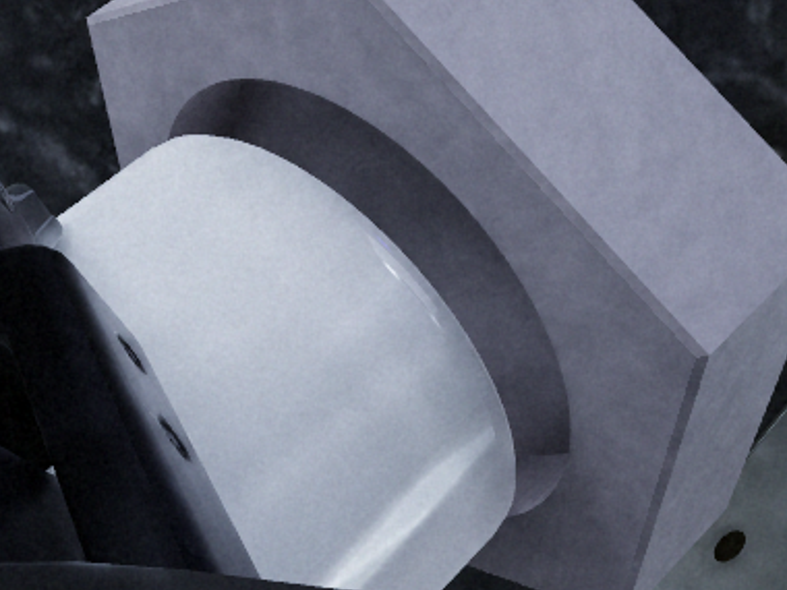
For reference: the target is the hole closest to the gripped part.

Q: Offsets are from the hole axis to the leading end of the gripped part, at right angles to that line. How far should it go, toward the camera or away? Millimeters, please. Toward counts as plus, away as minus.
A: +1.7 mm
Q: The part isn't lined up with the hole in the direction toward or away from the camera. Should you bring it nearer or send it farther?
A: Nearer
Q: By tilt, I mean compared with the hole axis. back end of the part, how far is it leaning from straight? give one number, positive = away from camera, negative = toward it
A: +3°
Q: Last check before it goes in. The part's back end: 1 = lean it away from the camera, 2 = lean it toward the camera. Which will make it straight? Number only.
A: 2
